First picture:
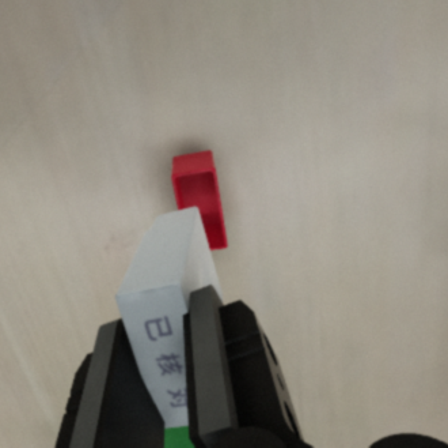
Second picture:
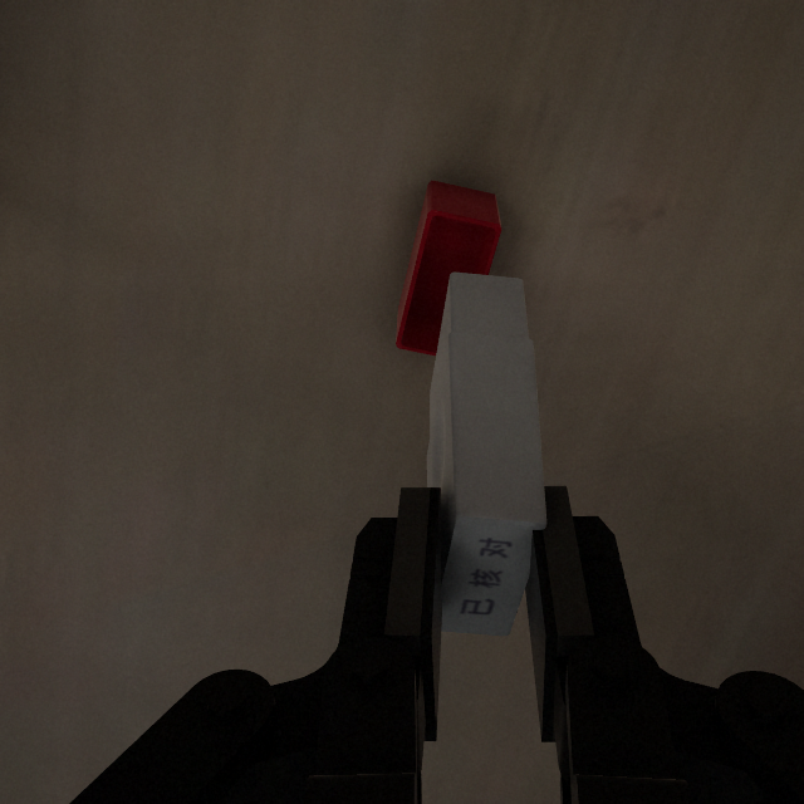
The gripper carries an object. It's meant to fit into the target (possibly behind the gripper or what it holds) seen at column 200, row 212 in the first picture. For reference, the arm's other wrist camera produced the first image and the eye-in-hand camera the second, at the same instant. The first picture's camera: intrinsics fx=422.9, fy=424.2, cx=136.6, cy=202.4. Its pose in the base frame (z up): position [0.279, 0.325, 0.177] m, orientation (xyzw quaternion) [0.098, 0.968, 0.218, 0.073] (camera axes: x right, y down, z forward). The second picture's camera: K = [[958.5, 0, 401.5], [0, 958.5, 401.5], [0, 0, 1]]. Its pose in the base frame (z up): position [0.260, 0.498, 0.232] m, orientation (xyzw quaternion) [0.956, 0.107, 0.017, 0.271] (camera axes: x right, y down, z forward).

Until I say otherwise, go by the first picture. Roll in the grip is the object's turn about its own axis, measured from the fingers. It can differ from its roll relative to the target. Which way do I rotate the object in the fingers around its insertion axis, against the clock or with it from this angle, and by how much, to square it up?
Against the clock, 9°

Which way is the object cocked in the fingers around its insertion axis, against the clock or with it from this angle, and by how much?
With the clock, 9°

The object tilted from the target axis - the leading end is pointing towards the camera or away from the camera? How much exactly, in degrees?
Away, 13 degrees

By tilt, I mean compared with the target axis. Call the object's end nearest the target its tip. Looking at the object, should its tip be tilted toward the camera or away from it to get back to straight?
toward

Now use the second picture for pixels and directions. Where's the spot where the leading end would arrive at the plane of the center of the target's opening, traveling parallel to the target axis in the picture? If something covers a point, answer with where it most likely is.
(469,285)

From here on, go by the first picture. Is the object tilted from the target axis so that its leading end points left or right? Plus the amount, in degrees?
Right, 4 degrees

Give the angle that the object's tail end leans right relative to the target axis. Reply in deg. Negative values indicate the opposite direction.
-4

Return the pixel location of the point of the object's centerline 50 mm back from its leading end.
(174,330)

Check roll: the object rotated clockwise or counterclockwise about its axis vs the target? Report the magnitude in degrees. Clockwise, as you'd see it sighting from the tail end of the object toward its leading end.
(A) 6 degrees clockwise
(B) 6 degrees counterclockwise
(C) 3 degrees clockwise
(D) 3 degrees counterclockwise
B

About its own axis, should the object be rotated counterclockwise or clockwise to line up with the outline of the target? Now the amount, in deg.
Clockwise, 6 degrees

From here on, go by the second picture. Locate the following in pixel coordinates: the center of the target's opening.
(446,289)

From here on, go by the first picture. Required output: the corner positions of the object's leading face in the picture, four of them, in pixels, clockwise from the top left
(156,215), (197,205), (223,296), (182,304)

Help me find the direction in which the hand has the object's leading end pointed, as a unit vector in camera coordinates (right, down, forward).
[0.19, -0.23, 0.95]

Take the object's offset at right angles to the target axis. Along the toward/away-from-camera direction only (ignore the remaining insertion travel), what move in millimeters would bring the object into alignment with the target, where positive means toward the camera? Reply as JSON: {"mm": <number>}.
{"mm": 2.8}

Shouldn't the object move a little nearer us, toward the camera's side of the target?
Yes

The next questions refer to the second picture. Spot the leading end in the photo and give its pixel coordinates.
(474,339)

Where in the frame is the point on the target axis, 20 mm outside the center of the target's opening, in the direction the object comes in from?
(448,327)

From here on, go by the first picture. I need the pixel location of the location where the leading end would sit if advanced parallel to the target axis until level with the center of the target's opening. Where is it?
(189,219)

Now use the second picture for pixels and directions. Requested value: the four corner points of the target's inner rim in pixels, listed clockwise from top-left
(431,213), (498,228), (460,358), (399,345)

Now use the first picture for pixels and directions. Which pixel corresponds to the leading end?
(189,256)

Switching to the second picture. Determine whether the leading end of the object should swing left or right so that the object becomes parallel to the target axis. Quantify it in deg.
Left, 1 degree
